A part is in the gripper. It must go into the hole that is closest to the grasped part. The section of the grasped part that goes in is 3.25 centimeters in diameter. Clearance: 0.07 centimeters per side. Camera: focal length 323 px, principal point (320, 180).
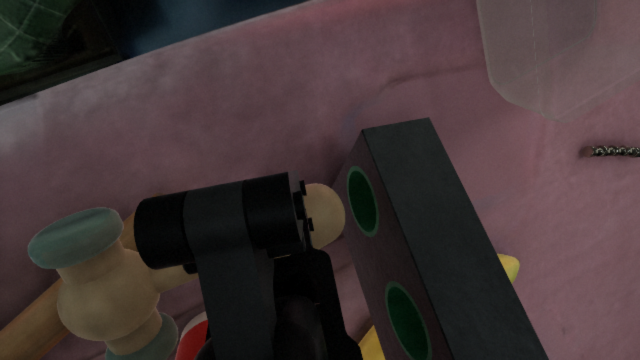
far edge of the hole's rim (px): (350, 203)
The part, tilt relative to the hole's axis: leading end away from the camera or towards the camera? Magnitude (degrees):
1.8° away
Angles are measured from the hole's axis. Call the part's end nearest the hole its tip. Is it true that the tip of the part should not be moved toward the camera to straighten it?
No
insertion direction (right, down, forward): [0.94, -0.20, 0.27]
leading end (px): (339, 205)
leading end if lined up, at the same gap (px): (339, 206)
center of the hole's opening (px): (361, 201)
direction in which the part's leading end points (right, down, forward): [0.90, -0.32, 0.31]
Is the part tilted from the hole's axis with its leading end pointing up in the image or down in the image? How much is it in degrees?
7.1° up
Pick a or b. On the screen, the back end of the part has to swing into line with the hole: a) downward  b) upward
b
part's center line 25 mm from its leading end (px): (296, 222)
